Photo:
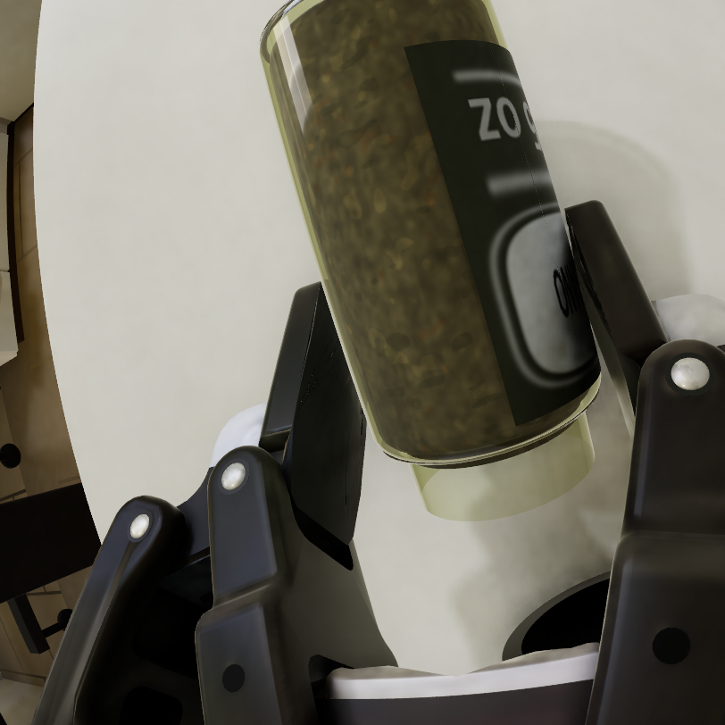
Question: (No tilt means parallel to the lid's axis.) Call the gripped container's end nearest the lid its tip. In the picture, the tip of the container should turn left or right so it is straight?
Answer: right
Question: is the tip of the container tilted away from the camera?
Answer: yes
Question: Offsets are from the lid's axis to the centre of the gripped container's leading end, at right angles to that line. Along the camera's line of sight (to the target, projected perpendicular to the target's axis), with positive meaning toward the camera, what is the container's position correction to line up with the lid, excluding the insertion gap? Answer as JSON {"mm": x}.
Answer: {"mm": -3}
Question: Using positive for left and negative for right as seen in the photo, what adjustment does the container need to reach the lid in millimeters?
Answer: -4 mm
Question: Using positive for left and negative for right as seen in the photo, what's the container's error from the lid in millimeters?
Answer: +4 mm
